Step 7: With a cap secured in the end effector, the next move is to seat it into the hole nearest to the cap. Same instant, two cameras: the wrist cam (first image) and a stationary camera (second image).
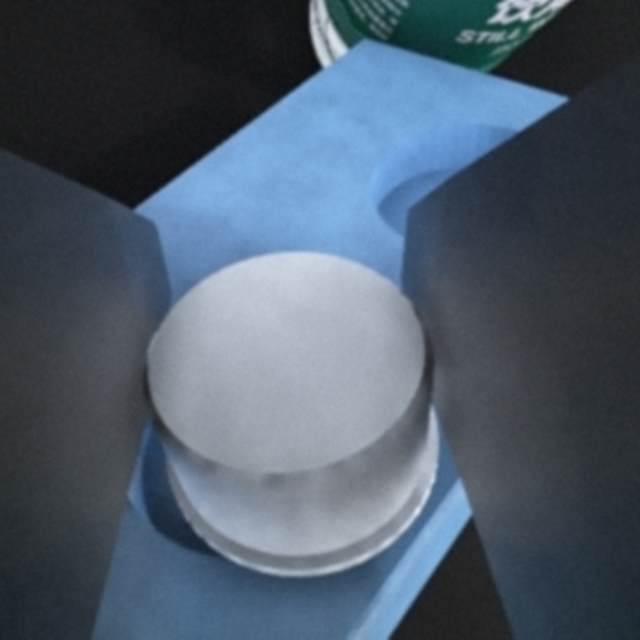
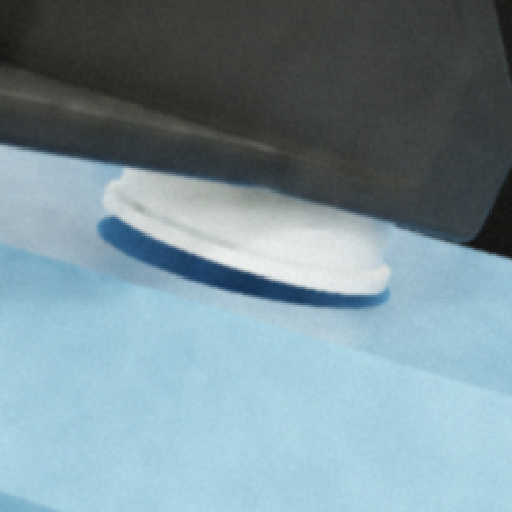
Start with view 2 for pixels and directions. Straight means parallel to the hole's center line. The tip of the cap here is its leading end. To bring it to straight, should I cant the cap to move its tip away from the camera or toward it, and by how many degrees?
Tip away from the camera, 2°

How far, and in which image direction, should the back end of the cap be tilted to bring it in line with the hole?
4° to the left

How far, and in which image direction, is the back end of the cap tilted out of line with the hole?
4° to the right

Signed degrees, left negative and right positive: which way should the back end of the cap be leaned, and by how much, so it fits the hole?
-4°

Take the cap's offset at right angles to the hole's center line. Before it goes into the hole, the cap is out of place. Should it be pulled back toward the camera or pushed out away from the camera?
Pushed out

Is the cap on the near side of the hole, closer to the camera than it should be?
Yes
